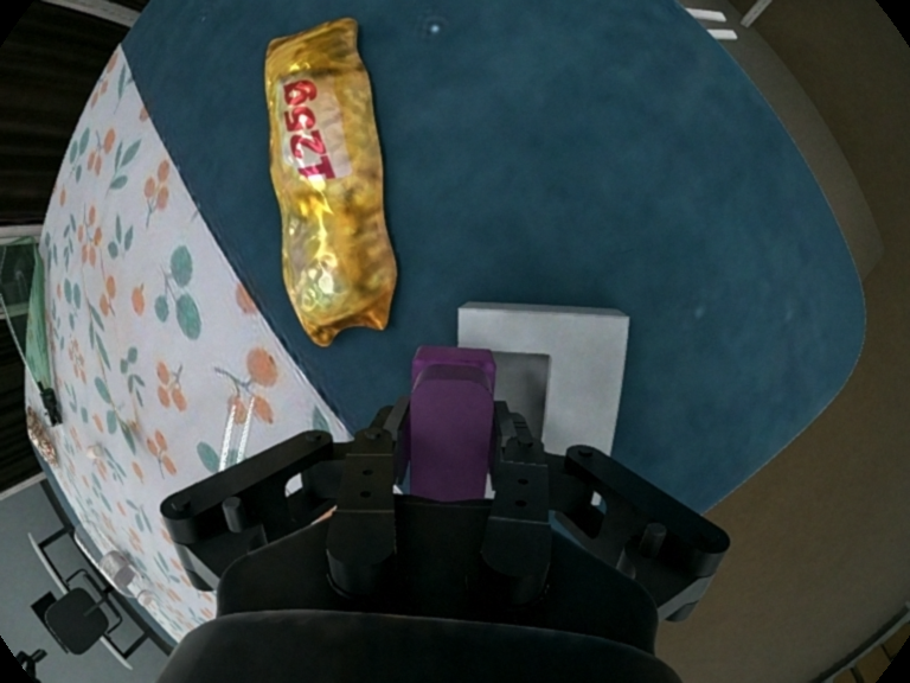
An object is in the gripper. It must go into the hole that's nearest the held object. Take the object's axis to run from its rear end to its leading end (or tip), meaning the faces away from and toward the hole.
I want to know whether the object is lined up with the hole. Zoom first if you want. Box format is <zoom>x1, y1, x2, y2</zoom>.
<zoom>330, 260, 670, 600</zoom>
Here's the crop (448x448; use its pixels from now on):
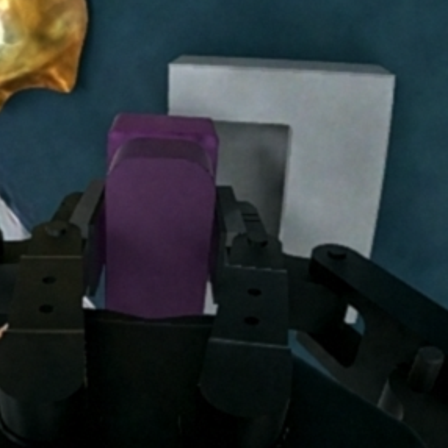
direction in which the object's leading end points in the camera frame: [0.02, -0.23, 0.97]
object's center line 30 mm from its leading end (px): (157, 249)
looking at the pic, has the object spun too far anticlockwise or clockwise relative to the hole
clockwise
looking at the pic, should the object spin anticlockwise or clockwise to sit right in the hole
anticlockwise
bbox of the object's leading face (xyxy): [113, 112, 214, 284]
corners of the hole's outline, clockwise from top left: (197, 119), (293, 124), (276, 287), (192, 280)
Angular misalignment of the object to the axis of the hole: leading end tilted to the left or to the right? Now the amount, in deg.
left, 11 deg
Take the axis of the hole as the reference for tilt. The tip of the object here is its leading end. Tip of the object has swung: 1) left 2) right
1
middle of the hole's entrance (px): (239, 209)
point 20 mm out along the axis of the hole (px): (235, 234)
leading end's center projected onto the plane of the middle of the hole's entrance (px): (167, 192)
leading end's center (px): (160, 205)
